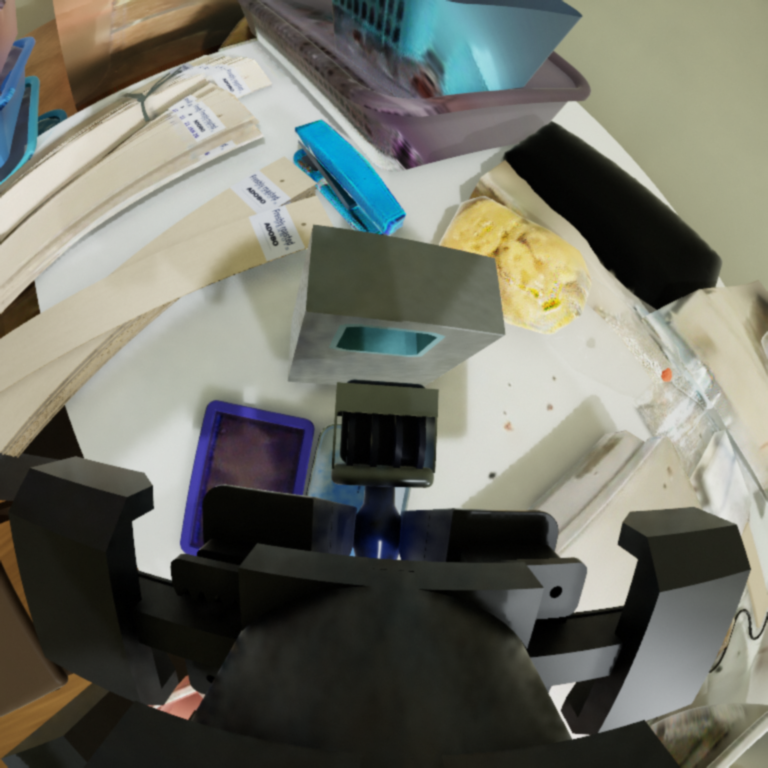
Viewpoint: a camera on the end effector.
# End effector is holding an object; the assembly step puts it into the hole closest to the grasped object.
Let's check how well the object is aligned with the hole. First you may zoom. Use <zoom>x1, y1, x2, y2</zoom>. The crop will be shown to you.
<zoom>220, 290, 620, 690</zoom>
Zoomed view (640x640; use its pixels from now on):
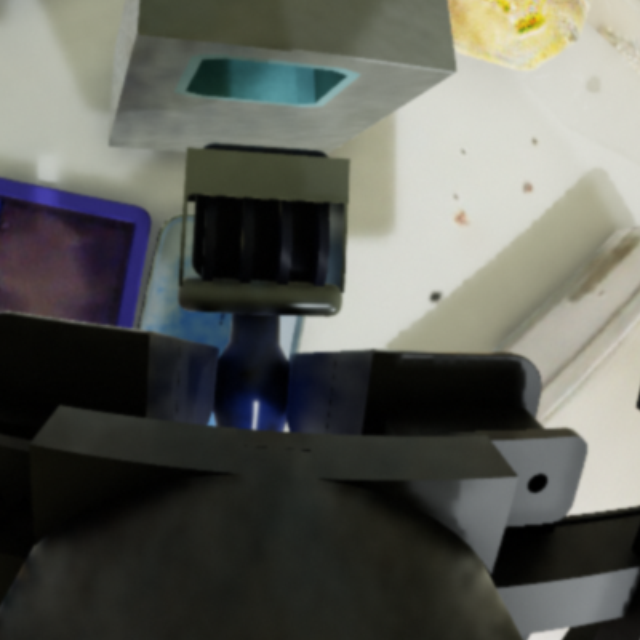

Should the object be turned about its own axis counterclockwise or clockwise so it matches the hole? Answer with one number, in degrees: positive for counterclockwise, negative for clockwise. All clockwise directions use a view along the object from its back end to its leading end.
-10

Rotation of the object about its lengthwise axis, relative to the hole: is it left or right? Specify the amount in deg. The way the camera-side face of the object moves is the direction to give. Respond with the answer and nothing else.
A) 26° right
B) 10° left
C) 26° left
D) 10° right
B

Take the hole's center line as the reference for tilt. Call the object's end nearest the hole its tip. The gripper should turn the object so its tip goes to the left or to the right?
So the tip goes to the left.

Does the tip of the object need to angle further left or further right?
Further left

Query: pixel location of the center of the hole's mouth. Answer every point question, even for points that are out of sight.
[264, 83]

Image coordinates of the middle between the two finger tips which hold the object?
[259, 366]

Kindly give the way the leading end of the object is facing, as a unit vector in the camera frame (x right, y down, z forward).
[0.05, -0.98, 0.17]

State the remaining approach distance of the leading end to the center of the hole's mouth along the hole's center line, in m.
0.026 m

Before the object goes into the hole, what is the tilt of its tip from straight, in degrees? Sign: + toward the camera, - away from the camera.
+5°

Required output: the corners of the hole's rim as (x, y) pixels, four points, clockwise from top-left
[204, 56], [351, 72], [312, 105], [183, 93]

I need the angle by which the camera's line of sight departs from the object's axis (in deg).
80

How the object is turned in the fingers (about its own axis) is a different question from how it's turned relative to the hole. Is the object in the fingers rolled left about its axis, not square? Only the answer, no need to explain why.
No

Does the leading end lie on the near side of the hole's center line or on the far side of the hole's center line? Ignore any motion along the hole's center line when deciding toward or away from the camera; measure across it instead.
Near side

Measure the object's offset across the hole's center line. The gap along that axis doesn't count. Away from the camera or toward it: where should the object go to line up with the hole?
Away from it

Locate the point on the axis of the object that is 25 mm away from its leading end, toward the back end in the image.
[259, 245]

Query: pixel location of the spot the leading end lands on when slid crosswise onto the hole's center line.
[264, 167]

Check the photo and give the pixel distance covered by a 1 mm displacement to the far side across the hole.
1.2

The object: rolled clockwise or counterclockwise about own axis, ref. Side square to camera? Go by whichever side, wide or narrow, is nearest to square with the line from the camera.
Clockwise

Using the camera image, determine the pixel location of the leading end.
[264, 149]
